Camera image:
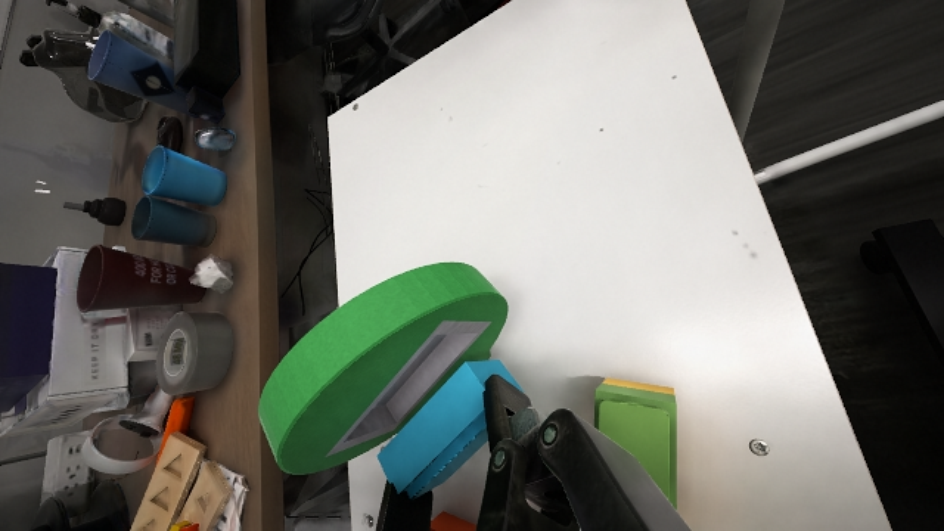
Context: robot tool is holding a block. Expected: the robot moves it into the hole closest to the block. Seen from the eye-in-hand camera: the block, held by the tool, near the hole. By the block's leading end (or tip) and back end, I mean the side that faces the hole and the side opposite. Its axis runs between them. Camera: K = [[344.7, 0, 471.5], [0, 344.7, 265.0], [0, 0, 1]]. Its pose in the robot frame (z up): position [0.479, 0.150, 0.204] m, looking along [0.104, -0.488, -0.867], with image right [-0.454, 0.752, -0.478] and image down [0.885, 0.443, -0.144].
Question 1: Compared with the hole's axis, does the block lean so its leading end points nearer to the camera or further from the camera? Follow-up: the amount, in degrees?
3° further
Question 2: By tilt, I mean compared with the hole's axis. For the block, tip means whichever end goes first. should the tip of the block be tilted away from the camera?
no
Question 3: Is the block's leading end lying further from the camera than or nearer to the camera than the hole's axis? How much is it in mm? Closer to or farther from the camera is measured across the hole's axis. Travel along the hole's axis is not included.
Can't tell exactly from this view: probably between 1.0 mm further and 11.0 mm further. I'd look again from closer, or from another side.
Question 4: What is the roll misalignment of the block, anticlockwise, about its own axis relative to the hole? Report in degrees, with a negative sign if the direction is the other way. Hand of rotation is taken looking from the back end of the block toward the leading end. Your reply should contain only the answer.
0
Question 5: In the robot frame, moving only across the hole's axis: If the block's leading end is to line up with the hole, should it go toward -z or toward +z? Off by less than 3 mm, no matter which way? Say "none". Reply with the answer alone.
+z
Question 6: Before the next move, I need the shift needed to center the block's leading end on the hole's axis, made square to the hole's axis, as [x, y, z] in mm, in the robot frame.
[0.9, -0.2, 6.5]
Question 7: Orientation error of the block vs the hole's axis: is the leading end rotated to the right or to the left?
Right
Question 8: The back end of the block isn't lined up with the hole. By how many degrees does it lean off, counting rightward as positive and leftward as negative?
-3°
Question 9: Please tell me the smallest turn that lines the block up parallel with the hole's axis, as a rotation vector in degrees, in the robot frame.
[-4, 1, 1]
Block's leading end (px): (440, 405)
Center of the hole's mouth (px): (414, 385)
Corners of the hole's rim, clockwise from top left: (436, 334), (478, 333), (397, 422), (342, 443)
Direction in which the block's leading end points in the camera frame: [-0.57, -0.65, 0.51]
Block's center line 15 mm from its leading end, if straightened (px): (459, 433)
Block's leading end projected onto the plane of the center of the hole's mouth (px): (423, 381)
